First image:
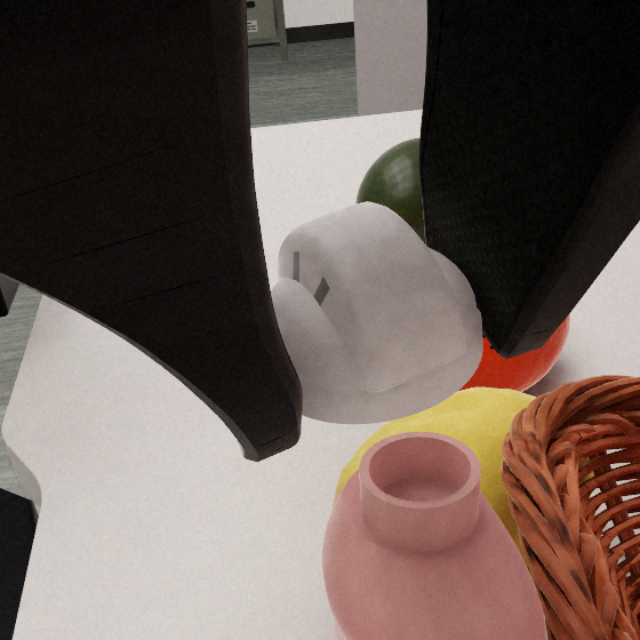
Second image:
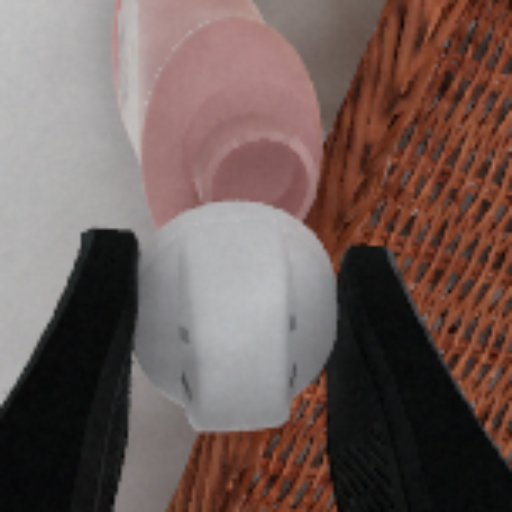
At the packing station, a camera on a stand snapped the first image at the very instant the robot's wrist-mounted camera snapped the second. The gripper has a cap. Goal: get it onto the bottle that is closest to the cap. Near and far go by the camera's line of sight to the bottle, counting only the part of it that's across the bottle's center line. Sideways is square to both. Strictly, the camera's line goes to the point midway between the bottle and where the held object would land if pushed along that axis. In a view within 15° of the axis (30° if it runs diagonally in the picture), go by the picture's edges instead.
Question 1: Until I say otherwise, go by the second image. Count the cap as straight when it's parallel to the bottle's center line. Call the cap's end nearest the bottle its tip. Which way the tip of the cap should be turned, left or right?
It should be turned to the left.
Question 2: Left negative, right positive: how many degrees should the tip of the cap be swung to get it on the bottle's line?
-7°
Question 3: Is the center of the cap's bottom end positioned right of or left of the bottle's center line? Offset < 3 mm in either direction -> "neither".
left
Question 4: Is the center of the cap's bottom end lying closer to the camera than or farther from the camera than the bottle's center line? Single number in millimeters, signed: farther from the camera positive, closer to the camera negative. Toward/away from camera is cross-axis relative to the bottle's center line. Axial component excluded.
0.5
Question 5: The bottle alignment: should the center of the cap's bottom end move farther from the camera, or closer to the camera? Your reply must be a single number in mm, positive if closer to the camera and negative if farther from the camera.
0.5
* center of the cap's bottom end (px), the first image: x=372, y=357
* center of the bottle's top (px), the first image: x=419, y=467
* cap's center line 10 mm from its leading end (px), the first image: x=362, y=291
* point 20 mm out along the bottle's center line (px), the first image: x=419, y=358
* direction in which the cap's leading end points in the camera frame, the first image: [0.16, 0.74, 0.65]
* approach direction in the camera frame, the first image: [0.06, 0.80, 0.60]
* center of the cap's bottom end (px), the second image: x=231, y=294
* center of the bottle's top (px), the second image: x=260, y=186
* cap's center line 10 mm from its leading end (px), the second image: x=236, y=334
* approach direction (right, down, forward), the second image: [-0.22, -0.24, 0.95]
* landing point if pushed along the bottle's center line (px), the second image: x=202, y=217
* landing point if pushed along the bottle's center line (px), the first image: x=378, y=503
